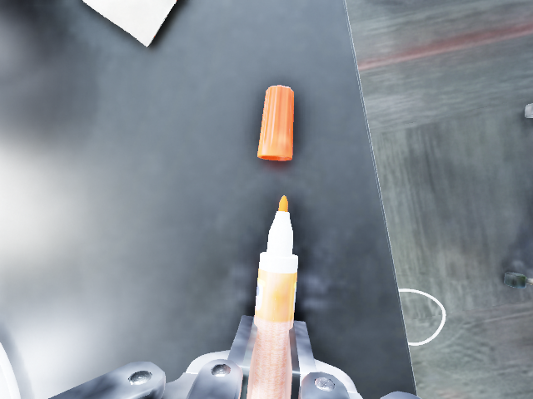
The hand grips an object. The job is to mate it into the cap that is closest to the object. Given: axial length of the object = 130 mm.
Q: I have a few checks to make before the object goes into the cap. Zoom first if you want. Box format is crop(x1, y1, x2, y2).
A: crop(210, 130, 370, 290)
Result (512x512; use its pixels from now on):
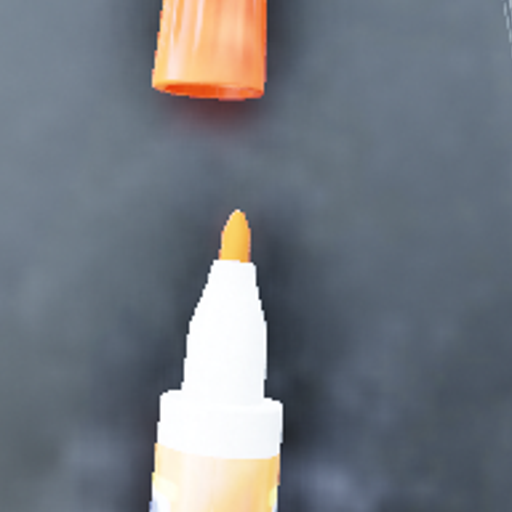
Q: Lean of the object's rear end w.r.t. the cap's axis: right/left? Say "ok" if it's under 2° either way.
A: ok
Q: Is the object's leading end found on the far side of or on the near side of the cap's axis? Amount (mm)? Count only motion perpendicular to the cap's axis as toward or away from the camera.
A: Unclear from this view: probably between 2.0 mm to the near side and 9.0 mm to the far side. A closer look or another angle would help.
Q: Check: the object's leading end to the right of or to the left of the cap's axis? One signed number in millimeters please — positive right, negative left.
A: 5.2
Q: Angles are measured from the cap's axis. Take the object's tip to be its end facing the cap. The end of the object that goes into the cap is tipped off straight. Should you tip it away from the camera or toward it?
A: toward
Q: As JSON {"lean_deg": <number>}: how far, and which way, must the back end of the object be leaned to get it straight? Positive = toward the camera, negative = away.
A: {"lean_deg": -6}
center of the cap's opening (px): (207, 91)
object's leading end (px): (238, 210)
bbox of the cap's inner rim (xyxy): [164, 84, 251, 97]
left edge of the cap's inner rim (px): (163, 87)
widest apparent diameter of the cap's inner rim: 88 px
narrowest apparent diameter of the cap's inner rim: 12 px
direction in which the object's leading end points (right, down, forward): [0.09, -0.99, 0.07]
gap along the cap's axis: 15.0 mm
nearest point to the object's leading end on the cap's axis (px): (198, 207)
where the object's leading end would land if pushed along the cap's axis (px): (247, 97)
